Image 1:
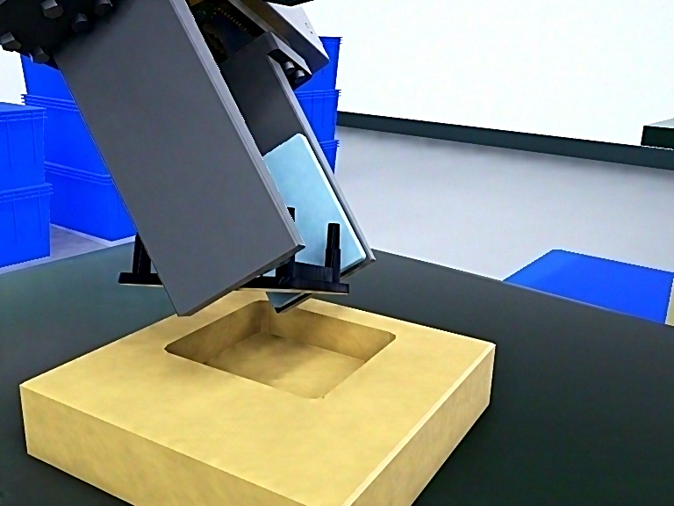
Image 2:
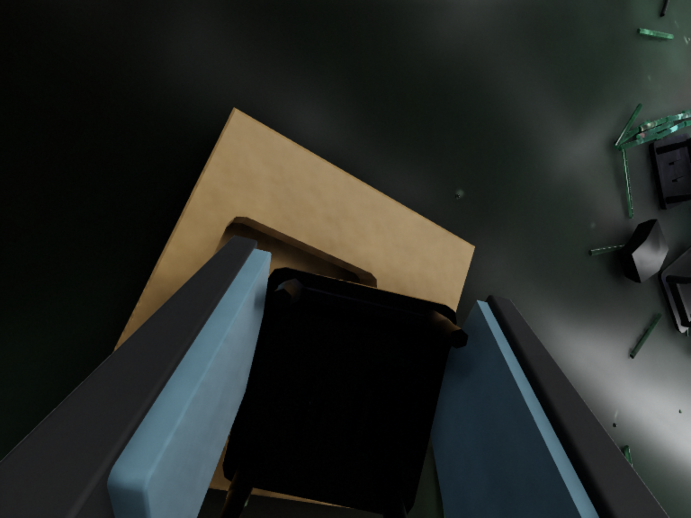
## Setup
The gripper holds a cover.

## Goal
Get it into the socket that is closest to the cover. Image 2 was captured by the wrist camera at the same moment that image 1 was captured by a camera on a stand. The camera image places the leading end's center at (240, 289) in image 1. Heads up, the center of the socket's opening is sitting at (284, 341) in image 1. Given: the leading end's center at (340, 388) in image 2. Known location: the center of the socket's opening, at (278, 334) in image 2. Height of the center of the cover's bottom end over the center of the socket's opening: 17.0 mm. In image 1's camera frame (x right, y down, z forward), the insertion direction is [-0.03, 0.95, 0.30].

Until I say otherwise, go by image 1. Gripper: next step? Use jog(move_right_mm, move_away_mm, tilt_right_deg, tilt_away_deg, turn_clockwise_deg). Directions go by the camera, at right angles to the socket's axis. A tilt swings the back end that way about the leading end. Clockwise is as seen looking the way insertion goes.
jog(10.8, 6.7, -3, -21, 9)
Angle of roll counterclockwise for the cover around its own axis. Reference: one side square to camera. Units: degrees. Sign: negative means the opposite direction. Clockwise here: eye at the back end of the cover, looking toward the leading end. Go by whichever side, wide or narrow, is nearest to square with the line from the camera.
-28.6
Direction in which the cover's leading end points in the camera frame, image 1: [-0.04, 1.00, -0.07]
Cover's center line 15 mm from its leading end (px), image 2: (343, 424)
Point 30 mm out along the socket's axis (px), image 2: (319, 366)
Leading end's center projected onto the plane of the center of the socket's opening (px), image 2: (314, 366)
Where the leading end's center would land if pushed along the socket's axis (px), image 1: (241, 353)
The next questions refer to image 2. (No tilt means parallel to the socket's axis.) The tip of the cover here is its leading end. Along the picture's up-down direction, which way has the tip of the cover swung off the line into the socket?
Upward
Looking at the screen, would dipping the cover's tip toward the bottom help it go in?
Yes
